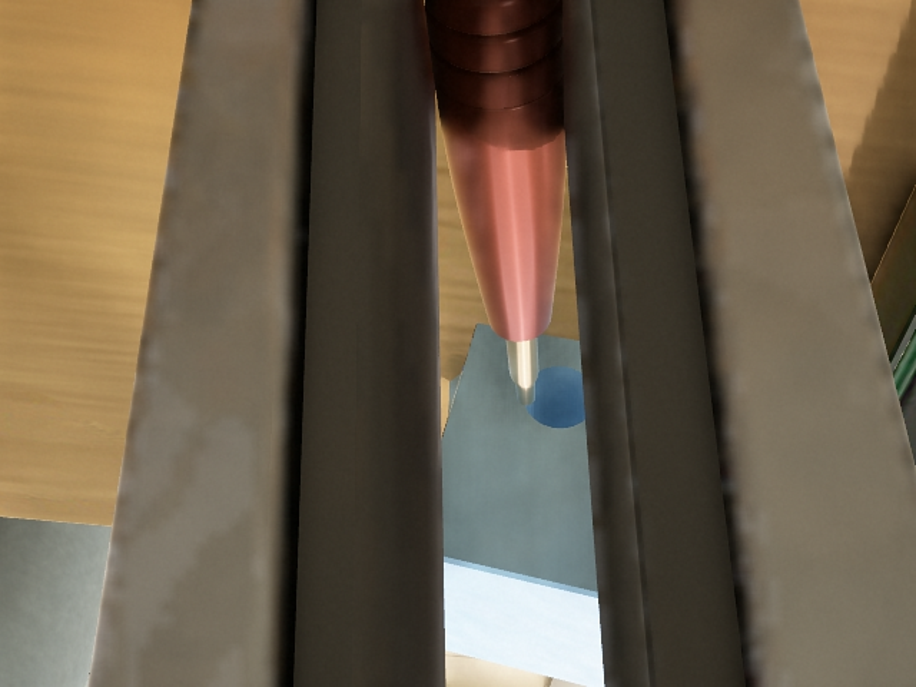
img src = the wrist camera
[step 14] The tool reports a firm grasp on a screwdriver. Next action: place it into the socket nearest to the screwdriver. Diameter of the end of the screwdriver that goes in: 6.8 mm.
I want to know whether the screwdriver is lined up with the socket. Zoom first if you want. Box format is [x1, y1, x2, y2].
[420, 260, 660, 500]
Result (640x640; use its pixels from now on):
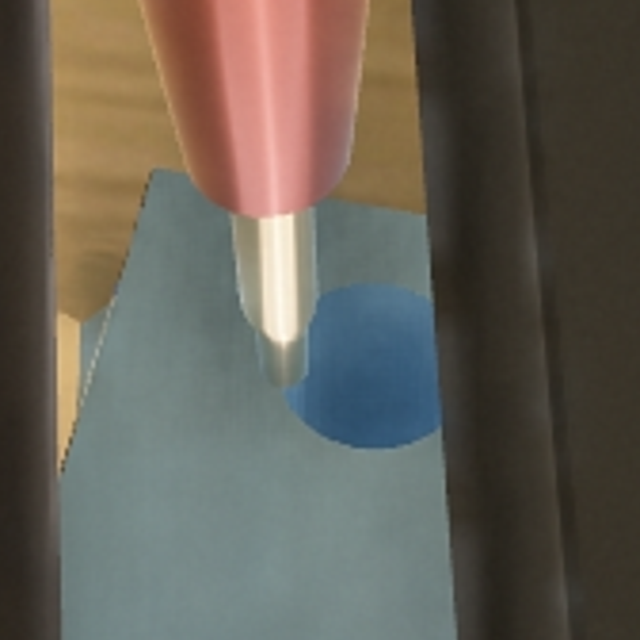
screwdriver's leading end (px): [286, 388]
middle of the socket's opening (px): [373, 364]
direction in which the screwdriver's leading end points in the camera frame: [0.10, 0.54, 0.83]
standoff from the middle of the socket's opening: 2 mm
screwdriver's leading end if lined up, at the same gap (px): [373, 346]
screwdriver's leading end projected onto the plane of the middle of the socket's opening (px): [286, 406]
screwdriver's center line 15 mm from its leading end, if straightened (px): [281, 208]
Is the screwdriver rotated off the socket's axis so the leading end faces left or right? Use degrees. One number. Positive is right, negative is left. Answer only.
1
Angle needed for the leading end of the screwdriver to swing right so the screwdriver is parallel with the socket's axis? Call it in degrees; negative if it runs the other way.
-1
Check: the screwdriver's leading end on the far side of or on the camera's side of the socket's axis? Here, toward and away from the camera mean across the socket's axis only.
camera's side
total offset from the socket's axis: 5 mm
